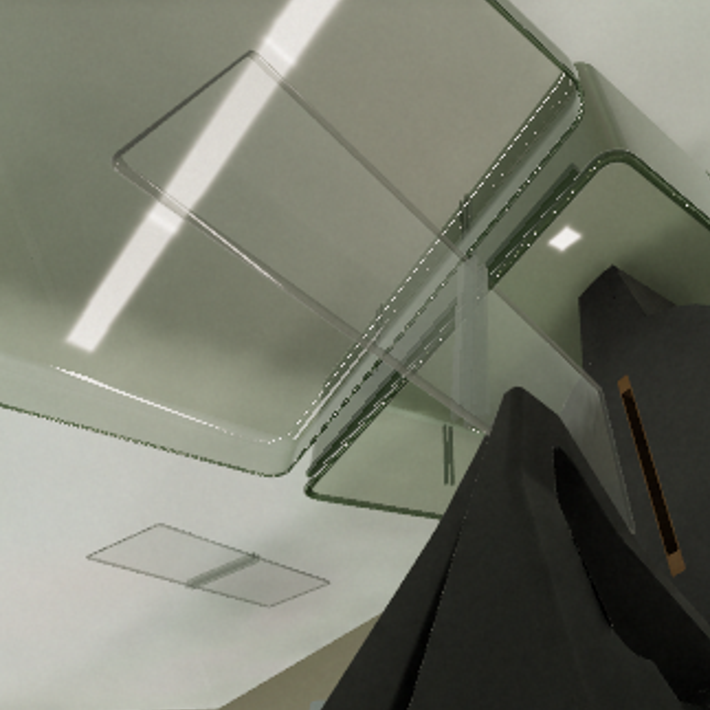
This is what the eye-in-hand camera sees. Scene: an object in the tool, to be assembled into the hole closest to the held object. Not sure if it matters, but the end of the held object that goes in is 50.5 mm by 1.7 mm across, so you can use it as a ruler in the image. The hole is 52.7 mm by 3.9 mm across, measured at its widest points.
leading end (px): (615, 454)
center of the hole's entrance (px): (647, 463)
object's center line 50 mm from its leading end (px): (485, 341)
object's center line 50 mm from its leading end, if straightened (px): (445, 400)
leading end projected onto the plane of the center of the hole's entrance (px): (646, 463)
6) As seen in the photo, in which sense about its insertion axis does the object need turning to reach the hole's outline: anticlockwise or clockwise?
clockwise
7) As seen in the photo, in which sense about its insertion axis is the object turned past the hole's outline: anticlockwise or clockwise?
anticlockwise
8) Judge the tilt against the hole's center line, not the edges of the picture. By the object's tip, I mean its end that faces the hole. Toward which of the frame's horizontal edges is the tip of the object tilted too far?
Toward the bottom edge
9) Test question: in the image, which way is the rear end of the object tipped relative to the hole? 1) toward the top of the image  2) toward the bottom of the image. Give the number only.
1
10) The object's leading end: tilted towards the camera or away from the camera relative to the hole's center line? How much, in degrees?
away, 4 deg
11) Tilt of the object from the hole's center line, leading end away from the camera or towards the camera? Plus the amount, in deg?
away, 4 deg
